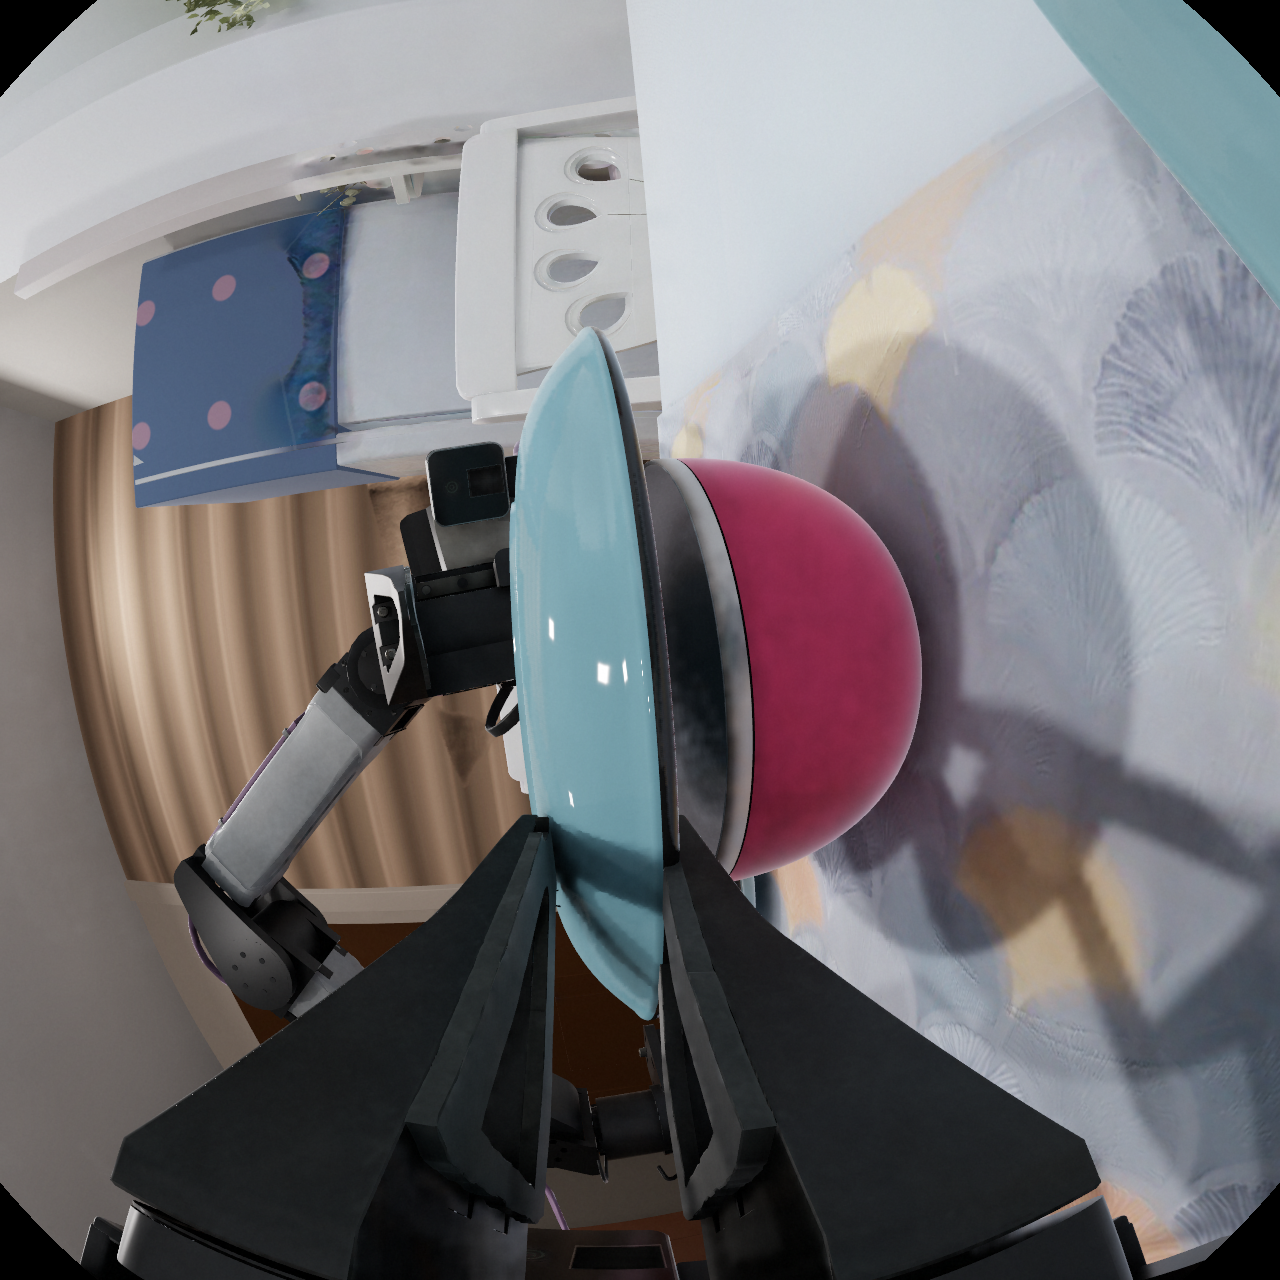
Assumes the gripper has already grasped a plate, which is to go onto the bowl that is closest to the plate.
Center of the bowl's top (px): [657, 675]
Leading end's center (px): [603, 674]
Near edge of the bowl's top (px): [724, 669]
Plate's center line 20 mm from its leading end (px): [530, 680]
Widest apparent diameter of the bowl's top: 429 px
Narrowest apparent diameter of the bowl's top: 97 px
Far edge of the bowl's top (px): [626, 677]
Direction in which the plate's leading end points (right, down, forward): [0.98, -0.08, 0.16]
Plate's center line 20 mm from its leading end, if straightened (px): [530, 681]
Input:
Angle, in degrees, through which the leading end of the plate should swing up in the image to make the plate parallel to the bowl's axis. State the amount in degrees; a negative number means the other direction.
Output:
1
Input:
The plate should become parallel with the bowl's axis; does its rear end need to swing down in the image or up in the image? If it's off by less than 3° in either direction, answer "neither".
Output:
neither
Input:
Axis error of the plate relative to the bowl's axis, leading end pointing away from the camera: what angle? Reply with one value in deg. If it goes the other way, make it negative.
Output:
-1
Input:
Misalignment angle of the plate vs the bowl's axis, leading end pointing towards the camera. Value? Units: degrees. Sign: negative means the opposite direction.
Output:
1
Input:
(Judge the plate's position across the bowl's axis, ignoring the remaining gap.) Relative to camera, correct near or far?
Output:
Far
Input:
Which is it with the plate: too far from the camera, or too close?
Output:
Too close to the camera, 5.6 mm.
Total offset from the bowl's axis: 5.8 mm
